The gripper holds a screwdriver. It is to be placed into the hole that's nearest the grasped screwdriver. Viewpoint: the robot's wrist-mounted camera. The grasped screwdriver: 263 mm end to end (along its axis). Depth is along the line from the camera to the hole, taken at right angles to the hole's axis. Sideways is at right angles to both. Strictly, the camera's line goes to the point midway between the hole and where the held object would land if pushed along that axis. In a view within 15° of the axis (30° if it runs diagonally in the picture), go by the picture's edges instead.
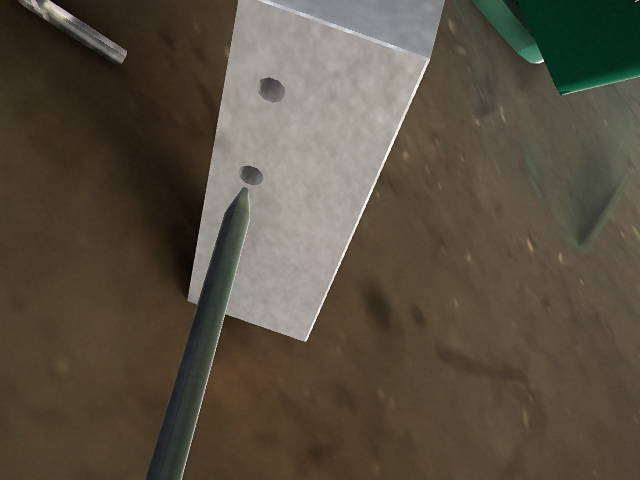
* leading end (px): [244, 190]
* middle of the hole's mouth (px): [250, 175]
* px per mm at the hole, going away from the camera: 2.7
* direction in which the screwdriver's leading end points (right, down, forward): [0.12, -0.71, 0.69]
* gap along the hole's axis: 7 mm
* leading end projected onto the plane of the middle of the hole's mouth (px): [253, 169]
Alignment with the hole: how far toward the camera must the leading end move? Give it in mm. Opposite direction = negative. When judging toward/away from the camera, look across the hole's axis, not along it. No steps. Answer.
-2
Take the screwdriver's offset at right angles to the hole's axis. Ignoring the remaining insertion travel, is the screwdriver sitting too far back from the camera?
No.
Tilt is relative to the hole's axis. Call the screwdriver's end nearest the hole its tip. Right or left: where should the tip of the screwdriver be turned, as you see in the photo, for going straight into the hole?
right
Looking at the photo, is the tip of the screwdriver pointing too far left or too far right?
It's pointing too far left.
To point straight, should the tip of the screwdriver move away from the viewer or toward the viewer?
toward
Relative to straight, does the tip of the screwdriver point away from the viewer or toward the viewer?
away
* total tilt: 8°
